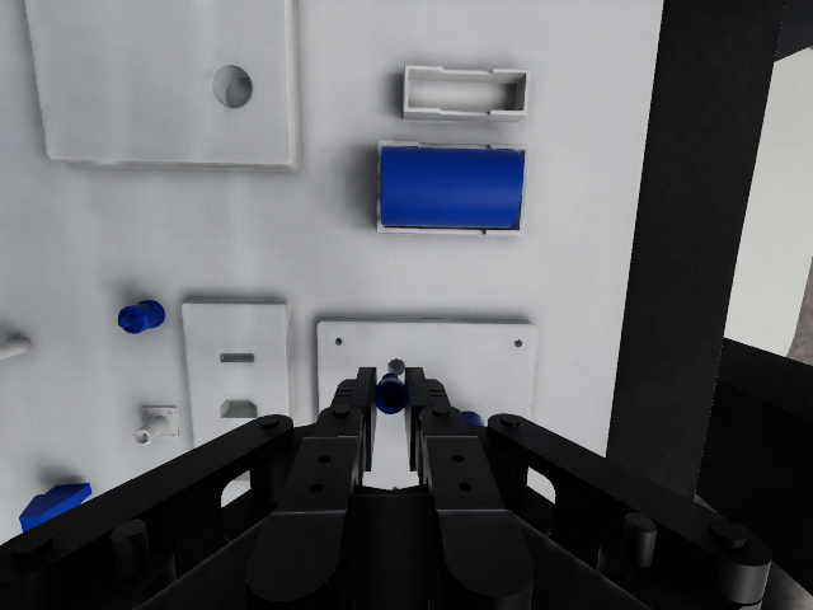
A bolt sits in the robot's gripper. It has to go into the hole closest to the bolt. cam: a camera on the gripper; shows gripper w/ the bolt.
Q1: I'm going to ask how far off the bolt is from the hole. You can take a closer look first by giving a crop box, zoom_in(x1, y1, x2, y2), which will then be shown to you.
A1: zoom_in(330, 330, 460, 460)
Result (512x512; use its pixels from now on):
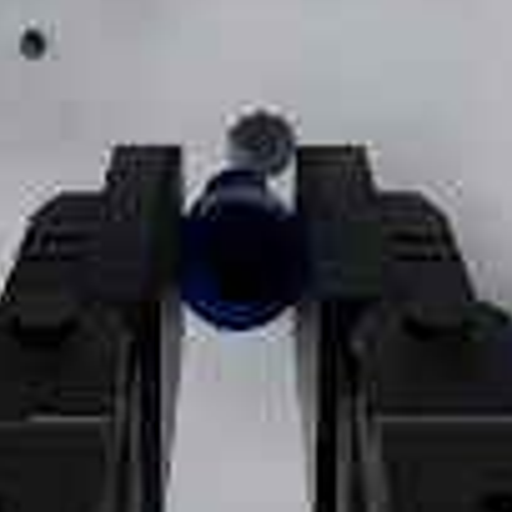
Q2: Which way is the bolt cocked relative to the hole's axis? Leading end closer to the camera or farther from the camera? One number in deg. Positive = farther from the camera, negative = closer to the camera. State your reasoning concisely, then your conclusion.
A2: Leading end at (236, 202)
20 mm back along its center line: (238, 245)
If it were straight, that would be at (233, 278)
The difference has a component of 31.7 px closer to the camera
At about 9.33 px/mm, that's 31.7 / 9.33 = 3.4 mm
Its back end leans asin(3.4 / 20) = 10° that way, so its leading end points farther from the camera
=> 10
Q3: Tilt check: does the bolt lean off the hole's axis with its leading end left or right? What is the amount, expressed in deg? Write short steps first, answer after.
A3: Leading end at (236, 202)
20 mm back along its center line: (238, 245)
If it were straight, that would be at (233, 278)
The difference has a component of 4.7 px right
At about 9.96 px/mm, that's 4.7 / 9.96 = 0.5 mm
Its back end leans asin(0.5 / 20) = 1° that way, so its leading end points left
=> left, 1°
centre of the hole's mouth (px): (260, 146)
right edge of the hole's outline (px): (295, 146)
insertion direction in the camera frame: [-0.03, -0.19, 0.98]
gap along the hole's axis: 22.9 mm
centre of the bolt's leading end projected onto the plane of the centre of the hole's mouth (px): (238, 134)
